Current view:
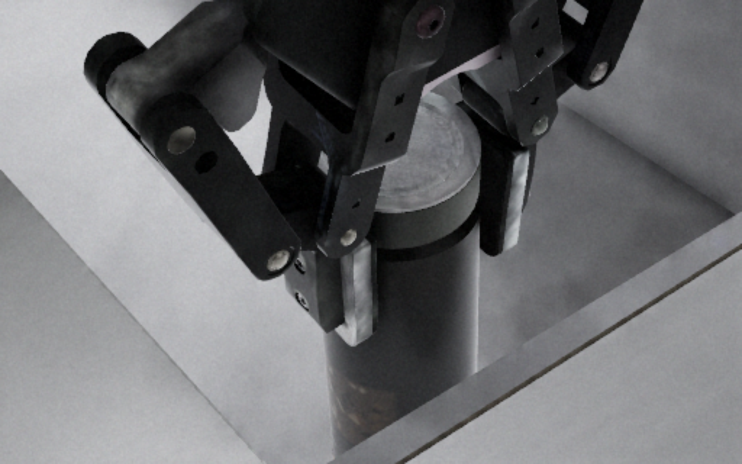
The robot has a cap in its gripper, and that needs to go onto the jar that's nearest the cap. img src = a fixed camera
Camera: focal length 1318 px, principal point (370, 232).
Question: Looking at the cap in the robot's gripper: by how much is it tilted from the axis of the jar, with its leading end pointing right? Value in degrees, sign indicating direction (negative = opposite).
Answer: -1
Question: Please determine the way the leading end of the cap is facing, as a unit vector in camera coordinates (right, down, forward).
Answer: [0.02, 0.67, 0.74]
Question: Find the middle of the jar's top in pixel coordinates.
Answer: (395, 204)
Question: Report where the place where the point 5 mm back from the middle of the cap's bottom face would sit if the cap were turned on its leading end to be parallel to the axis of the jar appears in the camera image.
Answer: (392, 167)
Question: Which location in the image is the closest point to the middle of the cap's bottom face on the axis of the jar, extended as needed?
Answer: (394, 183)
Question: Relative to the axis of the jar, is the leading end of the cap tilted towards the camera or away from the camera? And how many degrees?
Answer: 7 deg away
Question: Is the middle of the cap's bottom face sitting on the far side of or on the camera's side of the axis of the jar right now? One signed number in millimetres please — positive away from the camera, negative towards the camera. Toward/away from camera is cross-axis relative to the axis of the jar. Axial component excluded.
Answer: -0.2
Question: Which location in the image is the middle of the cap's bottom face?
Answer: (393, 184)
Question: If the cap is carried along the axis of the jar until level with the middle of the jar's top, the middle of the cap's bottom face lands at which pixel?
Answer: (393, 205)
